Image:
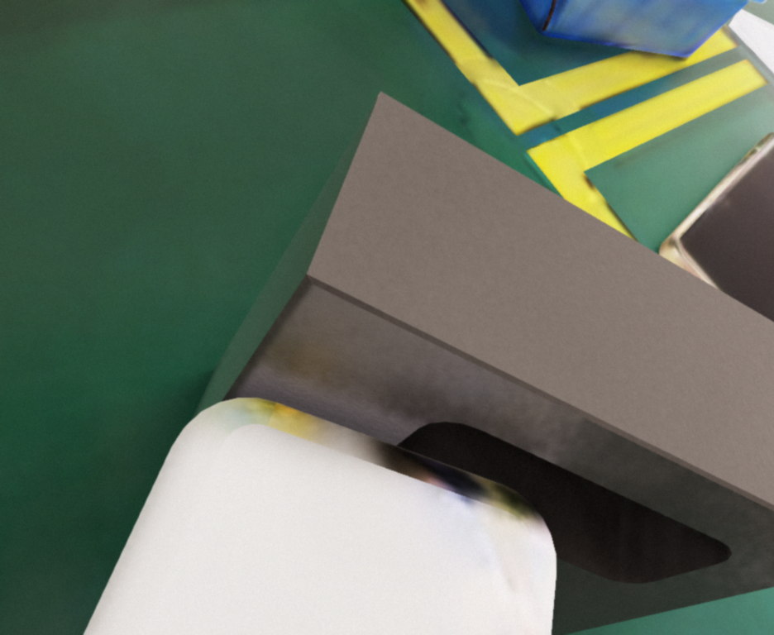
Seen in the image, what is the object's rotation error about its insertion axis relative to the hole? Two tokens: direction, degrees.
anticlockwise 8
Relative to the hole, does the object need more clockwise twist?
Yes.
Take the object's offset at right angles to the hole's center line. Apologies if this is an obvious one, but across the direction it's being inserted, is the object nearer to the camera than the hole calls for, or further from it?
nearer
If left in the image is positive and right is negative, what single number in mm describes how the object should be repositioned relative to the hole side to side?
-32.6 mm
